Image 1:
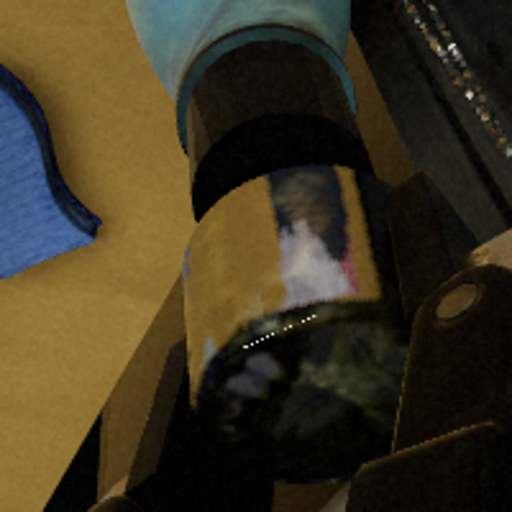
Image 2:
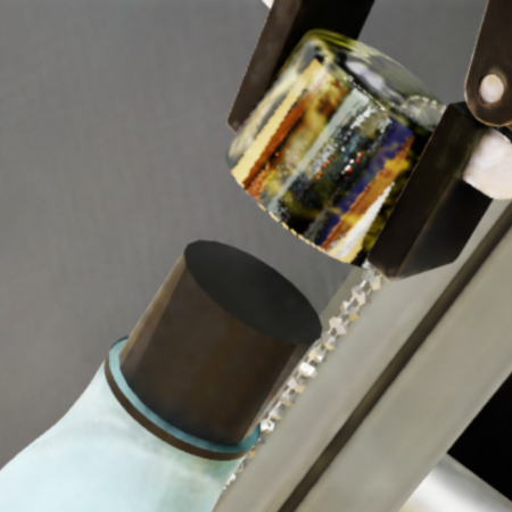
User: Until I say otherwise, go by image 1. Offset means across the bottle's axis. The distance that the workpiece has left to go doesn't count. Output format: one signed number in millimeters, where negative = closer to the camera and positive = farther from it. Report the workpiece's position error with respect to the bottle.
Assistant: -0.7
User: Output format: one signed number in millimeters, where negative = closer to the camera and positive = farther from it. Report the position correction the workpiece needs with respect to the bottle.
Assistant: 0.7
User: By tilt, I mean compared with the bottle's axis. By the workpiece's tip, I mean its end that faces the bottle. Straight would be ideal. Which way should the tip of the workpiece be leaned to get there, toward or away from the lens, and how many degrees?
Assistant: Away from the lens, 3°
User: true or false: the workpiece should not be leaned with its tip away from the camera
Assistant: false
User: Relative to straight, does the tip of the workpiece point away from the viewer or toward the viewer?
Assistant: toward
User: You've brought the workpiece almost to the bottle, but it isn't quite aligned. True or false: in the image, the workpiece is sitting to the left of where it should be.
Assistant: False
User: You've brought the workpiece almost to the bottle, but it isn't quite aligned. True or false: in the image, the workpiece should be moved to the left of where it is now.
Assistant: True
